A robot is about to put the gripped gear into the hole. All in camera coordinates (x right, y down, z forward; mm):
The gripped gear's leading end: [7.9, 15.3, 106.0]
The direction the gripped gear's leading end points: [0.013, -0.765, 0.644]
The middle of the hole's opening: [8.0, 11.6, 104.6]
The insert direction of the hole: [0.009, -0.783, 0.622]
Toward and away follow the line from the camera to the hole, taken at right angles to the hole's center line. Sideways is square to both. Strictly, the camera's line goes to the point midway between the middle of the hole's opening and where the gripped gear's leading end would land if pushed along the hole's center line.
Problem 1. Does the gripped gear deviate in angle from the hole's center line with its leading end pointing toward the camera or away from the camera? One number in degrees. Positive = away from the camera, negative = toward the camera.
2
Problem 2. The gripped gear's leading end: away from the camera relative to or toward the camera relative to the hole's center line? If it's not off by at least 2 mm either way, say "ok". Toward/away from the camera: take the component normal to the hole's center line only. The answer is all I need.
Away
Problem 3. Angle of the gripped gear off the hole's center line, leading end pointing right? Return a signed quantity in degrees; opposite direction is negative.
0
